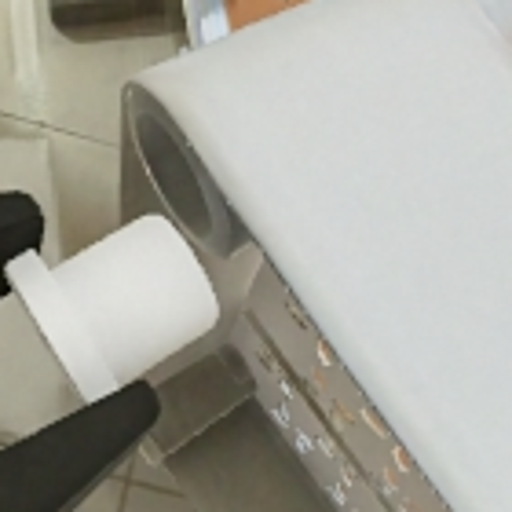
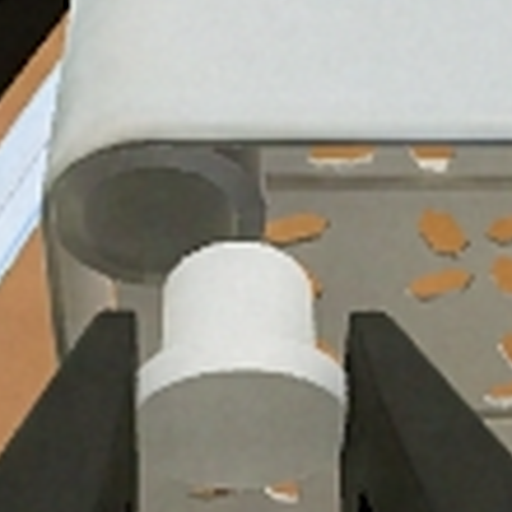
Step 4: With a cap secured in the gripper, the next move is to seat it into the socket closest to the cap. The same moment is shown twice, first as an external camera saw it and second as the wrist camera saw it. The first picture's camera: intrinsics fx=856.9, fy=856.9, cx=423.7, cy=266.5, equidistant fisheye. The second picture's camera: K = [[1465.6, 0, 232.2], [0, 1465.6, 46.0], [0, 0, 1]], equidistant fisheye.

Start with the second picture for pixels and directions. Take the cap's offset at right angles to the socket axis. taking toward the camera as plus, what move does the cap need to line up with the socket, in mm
+6 mm

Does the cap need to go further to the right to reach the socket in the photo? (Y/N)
N
